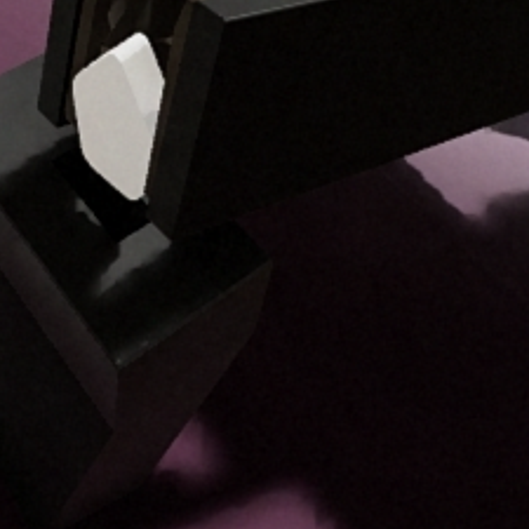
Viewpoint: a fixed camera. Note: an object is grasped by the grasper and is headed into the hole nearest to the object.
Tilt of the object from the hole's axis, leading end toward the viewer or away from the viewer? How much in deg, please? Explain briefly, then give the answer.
Leading end at (122, 173)
20 mm back along its center line: (126, 52)
If it were straight, that would be at (128, 57)
The difference has a component of 4.3 px away from the viewer
At about 7.47 px/mm, that's 4.3 / 7.47 = 0.6 mm
Its tail end leans asin(0.6 / 20) = 2° that way, so its leading end points toward the viewer
Answer: toward, 2 deg
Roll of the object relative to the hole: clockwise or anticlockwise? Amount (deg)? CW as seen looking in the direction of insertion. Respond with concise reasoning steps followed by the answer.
Across its leading end, its midline runs from (95, 151) to (150, 195)
Matched to the hole, that would run from (100, 148) to (145, 199)
So it's rolled about 10° anticlockwise
Answer: anticlockwise, 10 deg
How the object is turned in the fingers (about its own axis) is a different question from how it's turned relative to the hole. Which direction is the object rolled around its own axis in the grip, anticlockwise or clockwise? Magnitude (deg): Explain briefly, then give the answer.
Across its leading end, its midline runs from (95, 151) to (150, 195)
Square in the fingers, that would run from (100, 148) to (145, 198)
So it's rolled about 9° anticlockwise
Answer: anticlockwise, 9 deg
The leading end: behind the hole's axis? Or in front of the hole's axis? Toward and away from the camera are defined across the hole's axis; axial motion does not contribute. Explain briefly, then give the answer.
Leading end at (122, 173), hole at (103, 188)
Gap along the axis ≈ 6.9 mm
Pushed straight in, it lands at (120, 206)
Its miss has a component of 17.1 px toward the viewer
Scale that way ≈ 7.09 px/mm
Offset = 17.1 / 7.09 = 2.4 mm
Answer: in front
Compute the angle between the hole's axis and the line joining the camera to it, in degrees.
34 deg
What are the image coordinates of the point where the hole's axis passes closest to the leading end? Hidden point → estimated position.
(104, 155)
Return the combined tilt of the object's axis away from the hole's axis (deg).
2 deg
